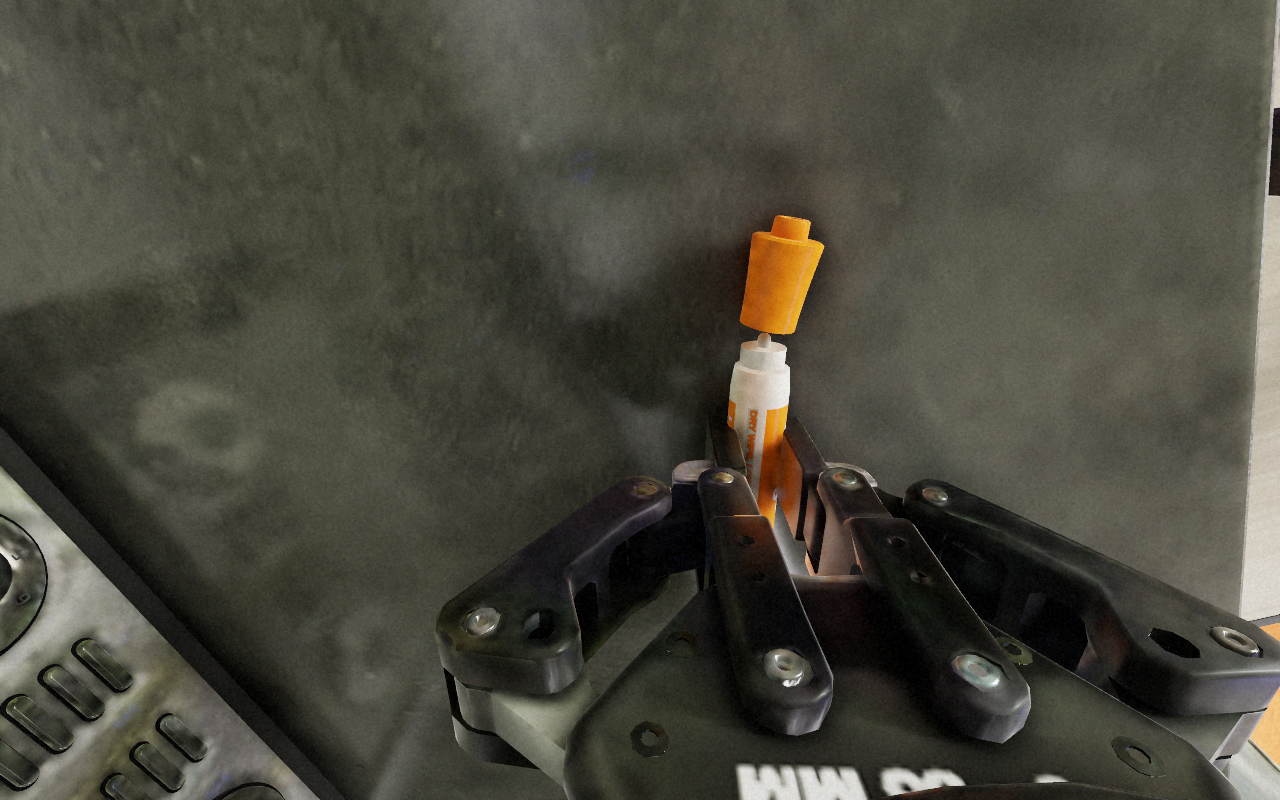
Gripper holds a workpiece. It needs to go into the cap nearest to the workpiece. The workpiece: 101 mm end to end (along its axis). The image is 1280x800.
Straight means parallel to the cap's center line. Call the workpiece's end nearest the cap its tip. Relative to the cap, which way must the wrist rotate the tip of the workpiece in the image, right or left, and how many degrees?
Right, 8 degrees
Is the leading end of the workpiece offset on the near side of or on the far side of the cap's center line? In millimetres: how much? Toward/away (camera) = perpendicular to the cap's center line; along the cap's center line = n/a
0.0 mm
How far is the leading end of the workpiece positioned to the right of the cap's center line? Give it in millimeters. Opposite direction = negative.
0.0
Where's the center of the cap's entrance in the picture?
(767, 325)
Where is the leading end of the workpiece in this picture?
(765, 332)
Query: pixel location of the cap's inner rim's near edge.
(765, 331)
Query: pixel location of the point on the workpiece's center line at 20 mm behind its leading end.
(758, 398)
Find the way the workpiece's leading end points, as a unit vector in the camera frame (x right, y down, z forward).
[0.01, -0.93, -0.37]
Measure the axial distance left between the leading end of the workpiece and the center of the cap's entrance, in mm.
2.2
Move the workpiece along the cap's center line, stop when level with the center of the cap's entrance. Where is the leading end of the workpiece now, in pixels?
(766, 325)
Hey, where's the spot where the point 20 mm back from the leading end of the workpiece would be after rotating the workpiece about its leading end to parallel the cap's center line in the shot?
(749, 396)
